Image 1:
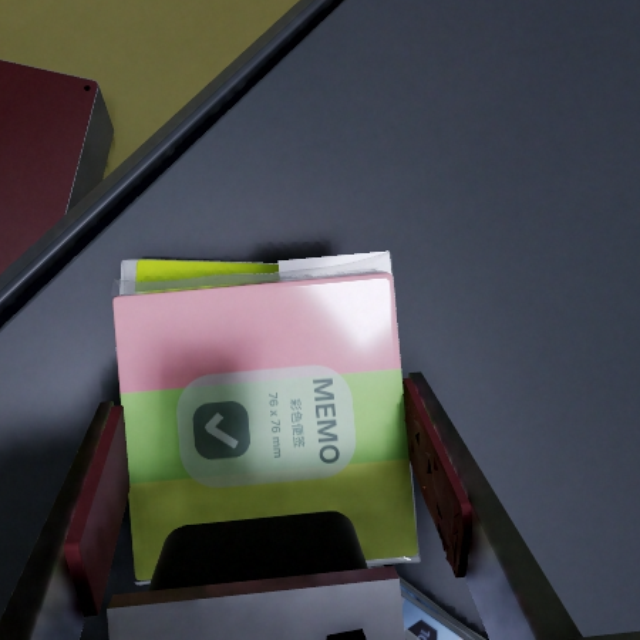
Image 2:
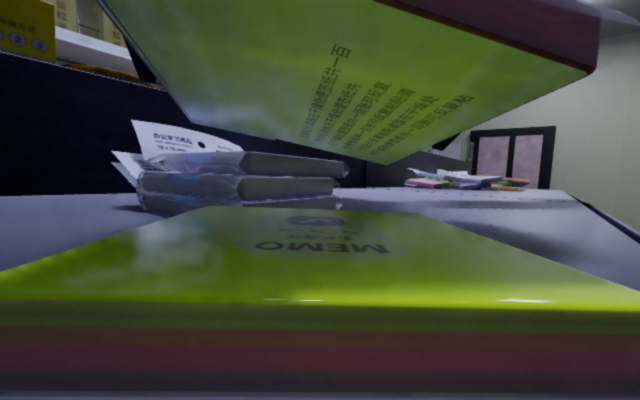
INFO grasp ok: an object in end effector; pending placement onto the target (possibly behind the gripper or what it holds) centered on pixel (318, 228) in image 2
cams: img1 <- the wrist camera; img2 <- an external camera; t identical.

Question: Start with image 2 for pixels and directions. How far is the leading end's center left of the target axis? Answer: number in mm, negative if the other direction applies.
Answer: 4
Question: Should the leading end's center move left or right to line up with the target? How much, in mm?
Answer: right, 4 mm
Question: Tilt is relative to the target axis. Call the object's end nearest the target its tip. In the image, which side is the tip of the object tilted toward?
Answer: Left
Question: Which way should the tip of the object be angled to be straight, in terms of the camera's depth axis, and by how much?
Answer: Away from the camera, 10°
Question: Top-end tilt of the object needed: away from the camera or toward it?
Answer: The top end needs tilting 10° toward the camera.
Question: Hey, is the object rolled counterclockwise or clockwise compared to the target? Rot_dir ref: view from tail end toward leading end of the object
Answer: counterclockwise
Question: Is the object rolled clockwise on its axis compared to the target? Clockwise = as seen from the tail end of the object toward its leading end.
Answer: no
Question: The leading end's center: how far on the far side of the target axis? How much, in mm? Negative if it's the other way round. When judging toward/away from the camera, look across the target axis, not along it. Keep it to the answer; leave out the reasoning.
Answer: 10
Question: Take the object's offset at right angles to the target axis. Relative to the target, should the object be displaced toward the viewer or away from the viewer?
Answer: Toward the viewer
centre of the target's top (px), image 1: (243, 372)
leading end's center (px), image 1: (267, 416)
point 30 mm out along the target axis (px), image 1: (254, 379)
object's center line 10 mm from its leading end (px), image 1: (267, 428)
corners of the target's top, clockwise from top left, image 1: (134, 257), (350, 264), (355, 488), (118, 497)
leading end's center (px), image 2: (305, 106)
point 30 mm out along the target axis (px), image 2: (323, 96)
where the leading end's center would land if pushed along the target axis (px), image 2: (301, 221)
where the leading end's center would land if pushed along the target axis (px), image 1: (254, 403)
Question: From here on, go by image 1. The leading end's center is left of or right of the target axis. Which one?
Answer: right
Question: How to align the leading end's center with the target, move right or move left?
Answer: left
